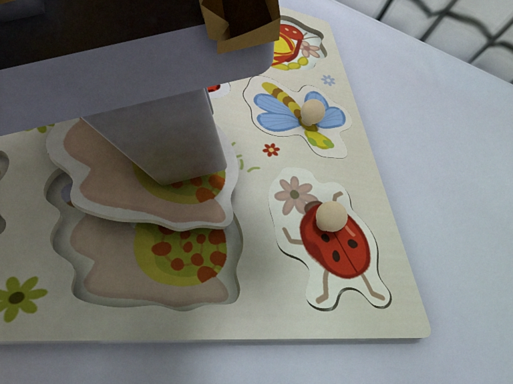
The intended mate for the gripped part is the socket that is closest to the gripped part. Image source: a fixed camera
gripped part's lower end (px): (142,153)
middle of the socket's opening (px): (145,230)
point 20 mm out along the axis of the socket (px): (145,201)
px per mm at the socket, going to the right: 3.1
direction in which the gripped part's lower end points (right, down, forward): [-0.42, 0.37, 0.83]
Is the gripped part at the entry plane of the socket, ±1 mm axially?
no
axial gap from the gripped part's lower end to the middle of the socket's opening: 12.6 mm
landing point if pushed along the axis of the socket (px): (142,174)
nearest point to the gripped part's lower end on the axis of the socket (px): (145,213)
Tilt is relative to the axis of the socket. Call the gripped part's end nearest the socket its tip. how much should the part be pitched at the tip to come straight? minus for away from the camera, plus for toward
+9.7°
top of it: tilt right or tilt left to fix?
left
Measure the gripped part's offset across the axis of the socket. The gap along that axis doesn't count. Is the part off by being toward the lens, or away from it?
Away from the lens, 23.2 mm.
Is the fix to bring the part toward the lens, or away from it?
Toward the lens, 23.2 mm.
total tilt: 11.5 degrees
